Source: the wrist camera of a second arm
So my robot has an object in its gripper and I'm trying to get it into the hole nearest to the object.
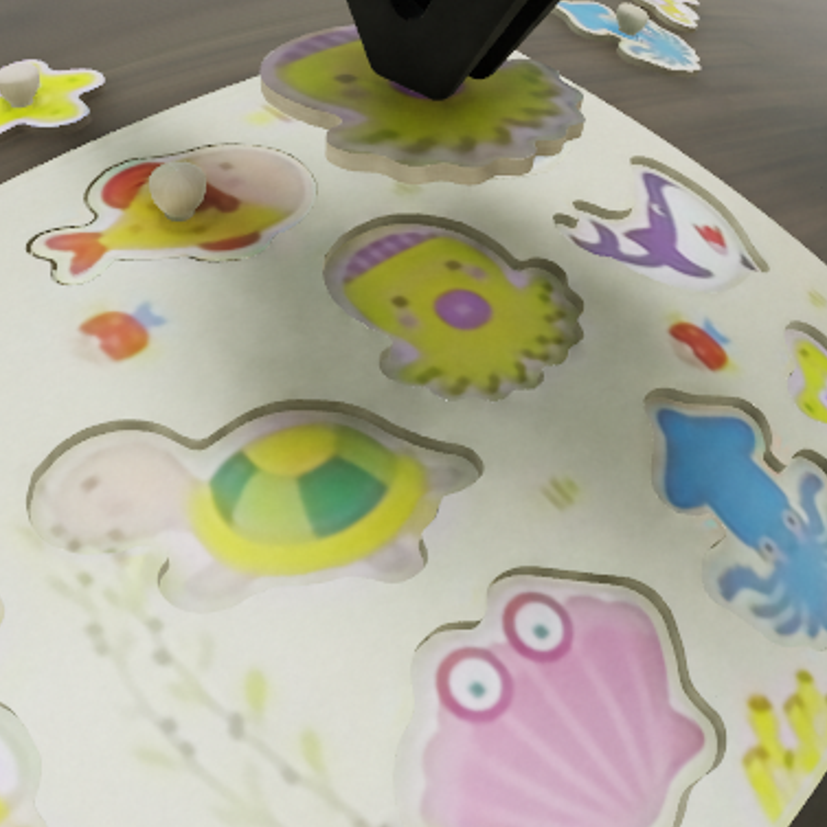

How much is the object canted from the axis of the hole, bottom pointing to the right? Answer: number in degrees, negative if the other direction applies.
4
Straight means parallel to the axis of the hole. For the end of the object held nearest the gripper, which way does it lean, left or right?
left
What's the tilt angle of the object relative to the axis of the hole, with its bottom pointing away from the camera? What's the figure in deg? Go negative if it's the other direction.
-1
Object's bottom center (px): (424,100)
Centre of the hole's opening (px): (460,298)
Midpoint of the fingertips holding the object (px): (431,74)
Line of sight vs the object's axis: 64°
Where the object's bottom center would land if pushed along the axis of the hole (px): (388,284)
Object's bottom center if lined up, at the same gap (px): (512,119)
